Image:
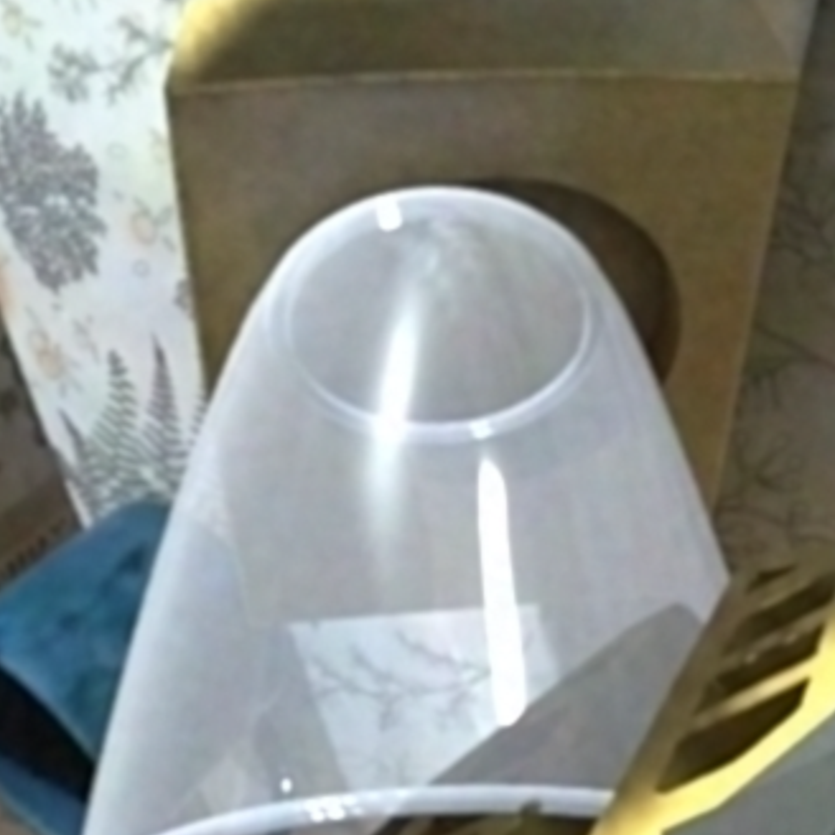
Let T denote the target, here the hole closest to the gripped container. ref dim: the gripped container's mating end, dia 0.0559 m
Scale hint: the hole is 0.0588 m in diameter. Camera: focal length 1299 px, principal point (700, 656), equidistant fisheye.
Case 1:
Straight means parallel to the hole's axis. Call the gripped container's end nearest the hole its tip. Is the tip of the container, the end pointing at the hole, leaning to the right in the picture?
Yes

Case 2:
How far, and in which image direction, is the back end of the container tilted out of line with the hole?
4° to the left

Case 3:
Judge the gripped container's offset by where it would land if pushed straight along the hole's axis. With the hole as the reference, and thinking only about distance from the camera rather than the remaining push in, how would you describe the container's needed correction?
Further from the camera

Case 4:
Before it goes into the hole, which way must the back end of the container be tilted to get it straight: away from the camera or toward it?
The back end must be tilted 6° toward the camera.

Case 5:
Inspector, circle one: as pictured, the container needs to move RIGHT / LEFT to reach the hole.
Right
